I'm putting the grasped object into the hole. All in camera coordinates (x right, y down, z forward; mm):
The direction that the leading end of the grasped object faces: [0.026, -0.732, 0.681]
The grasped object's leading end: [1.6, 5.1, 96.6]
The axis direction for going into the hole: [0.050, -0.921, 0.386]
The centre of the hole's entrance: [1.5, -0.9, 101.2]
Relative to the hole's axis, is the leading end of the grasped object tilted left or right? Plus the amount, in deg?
left, 1 degree
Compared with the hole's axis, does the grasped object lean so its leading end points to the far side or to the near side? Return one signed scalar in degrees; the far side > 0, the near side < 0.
20
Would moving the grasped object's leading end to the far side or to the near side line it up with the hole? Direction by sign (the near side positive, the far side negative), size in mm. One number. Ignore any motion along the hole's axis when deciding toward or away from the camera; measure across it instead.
-1.9
